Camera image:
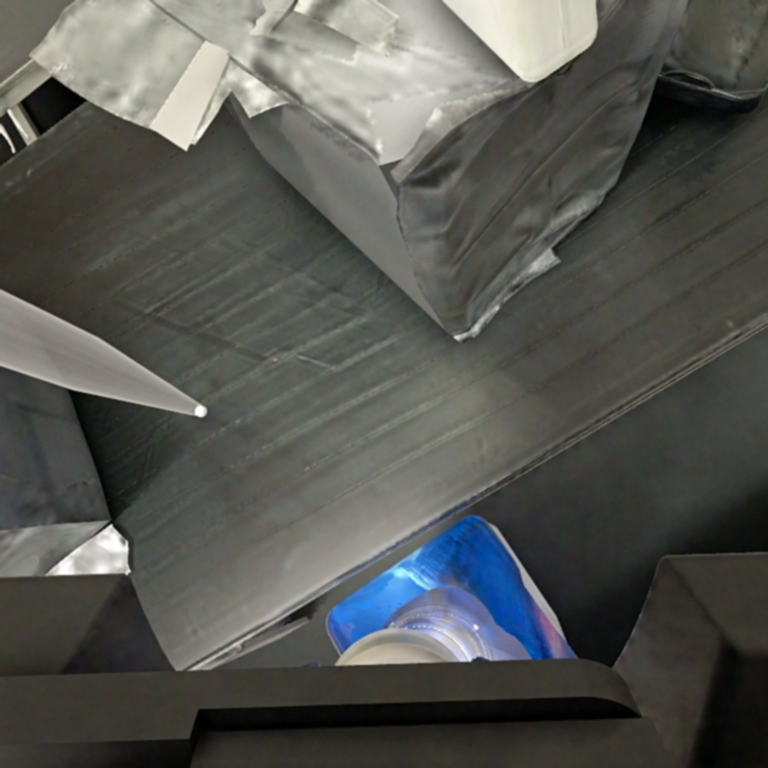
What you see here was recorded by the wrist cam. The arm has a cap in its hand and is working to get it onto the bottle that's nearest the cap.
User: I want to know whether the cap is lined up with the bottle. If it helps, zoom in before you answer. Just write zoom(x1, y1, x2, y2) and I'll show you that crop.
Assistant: zoom(230, 498, 500, 768)
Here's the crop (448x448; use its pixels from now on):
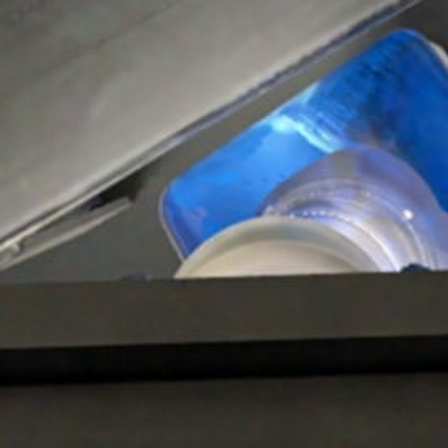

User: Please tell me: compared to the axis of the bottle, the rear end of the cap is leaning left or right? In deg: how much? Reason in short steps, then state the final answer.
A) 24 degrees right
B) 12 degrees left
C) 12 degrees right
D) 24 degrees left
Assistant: Leading end at [280, 352]
10 mm back along its center line: [280, 369]
If it were straight, that would be at [267, 371]
The difference has a component of 13.5 px right
At about 6.61 px/mm, that's 13.5 / 6.61 = 2.0 mm
Its rear end leans asin(2.0 / 10) = 12° that way, so its leading end points left
=> C

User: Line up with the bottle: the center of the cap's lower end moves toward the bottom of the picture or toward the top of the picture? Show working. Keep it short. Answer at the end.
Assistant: Leading end at [280, 352], bottle at [314, 308]
Gap along the axis ≈ 16.0 mm
Pushed straight on, it lands at [297, 326]
Its miss has a component of 18.8 px toward the bottom of the picture
Scale that way ≈ 6.3 px/mm
Offset = 18.8 / 6.3 = 3.0 mm
=> up

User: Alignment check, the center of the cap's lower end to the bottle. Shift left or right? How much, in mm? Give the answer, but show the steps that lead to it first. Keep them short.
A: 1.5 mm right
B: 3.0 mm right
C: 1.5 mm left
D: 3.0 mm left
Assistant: Leading end at [280, 352], bottle at [314, 308]
Gap along the axis ≈ 16.0 mm
Pushed straight on, it lands at [297, 326]
Its miss has a component of 17.2 px left
Scale that way ≈ 5.69 px/mm
Offset = 17.2 / 5.69 = 3.0 mm
=> B

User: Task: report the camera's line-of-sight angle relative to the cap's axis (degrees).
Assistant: 13

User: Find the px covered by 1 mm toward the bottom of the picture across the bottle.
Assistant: 6.3

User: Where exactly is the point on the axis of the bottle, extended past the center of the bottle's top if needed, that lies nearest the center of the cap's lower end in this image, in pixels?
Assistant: [298, 333]
